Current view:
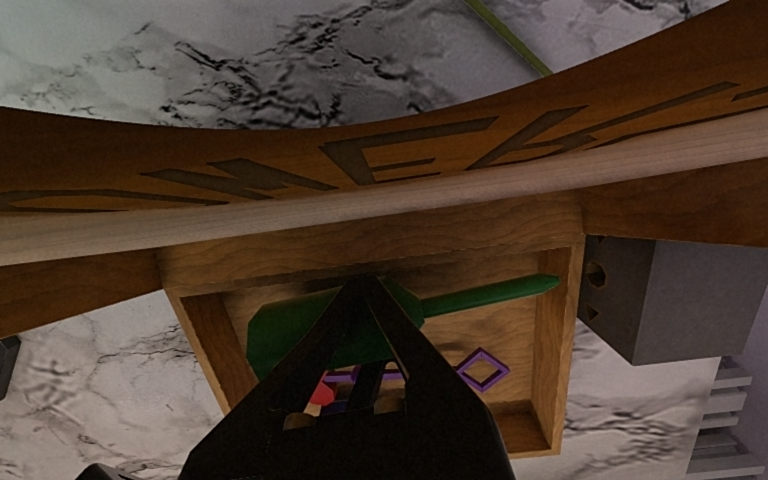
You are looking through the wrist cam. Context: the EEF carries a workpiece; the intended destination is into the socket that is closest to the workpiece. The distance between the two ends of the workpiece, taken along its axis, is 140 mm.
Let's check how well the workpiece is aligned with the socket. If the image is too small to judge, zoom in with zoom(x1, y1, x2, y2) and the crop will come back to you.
zoom(480, 180, 660, 360)
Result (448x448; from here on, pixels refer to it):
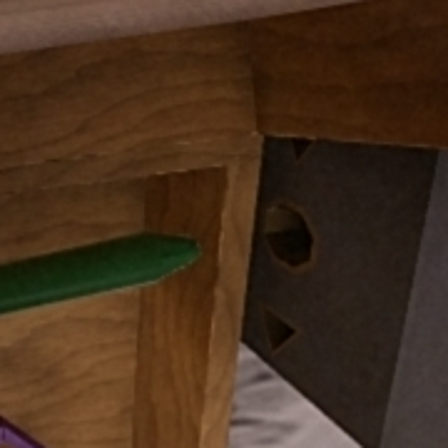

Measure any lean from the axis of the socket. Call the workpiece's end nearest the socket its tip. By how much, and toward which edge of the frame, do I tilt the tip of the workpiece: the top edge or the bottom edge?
5° toward the bottom edge

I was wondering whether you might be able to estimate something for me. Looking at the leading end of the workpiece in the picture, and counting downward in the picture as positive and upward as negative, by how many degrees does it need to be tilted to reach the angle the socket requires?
+5°

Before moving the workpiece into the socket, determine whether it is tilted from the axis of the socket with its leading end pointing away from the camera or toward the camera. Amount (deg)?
5° toward

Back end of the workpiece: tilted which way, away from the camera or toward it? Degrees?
Away from the camera, 5°

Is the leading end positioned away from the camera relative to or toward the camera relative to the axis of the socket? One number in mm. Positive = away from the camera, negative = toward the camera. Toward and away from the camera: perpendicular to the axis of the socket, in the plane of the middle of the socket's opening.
-4.8

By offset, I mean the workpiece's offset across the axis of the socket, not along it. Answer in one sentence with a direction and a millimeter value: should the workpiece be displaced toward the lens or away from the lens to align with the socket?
It should be displaced 4.8 mm away from the lens.
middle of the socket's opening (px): x=287, y=235
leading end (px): x=194, y=246
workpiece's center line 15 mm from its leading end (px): x=109, y=265
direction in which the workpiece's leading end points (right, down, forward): [0.96, -0.24, -0.11]
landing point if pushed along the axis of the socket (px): x=306, y=232
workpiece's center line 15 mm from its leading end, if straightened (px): x=109, y=258
